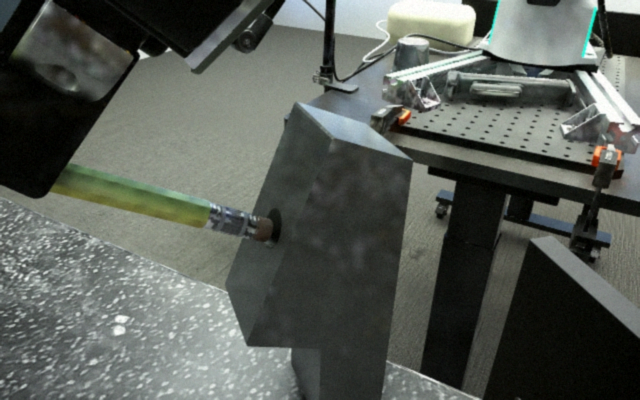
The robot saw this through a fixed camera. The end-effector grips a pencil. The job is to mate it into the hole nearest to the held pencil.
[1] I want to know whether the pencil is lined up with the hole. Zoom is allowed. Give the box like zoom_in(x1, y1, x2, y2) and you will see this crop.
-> zoom_in(150, 140, 320, 310)
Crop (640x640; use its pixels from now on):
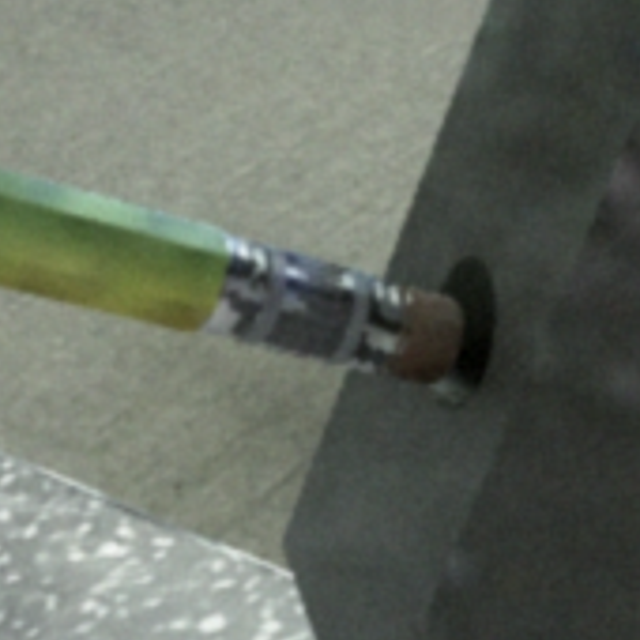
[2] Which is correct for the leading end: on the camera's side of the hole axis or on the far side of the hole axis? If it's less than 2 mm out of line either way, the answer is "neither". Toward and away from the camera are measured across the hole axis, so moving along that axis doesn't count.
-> neither
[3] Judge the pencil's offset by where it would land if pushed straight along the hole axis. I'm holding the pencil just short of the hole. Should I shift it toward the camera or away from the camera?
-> I should shift it away from the camera.
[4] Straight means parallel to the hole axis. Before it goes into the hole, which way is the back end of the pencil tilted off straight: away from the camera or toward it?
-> The back end is tilted 3° toward the camera.
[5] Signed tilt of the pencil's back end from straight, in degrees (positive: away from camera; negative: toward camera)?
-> -3°
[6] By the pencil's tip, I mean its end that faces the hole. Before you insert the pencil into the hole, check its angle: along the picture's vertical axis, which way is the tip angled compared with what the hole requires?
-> Down
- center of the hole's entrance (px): [459, 334]
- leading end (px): [443, 342]
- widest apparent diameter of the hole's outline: 157 px
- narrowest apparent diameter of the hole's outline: 66 px
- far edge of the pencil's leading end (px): [423, 339]
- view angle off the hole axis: 65°
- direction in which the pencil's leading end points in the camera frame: [0.81, 0.26, 0.53]
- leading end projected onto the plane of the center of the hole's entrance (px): [465, 346]
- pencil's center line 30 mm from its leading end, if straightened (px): [49, 278]
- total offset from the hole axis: 2 mm
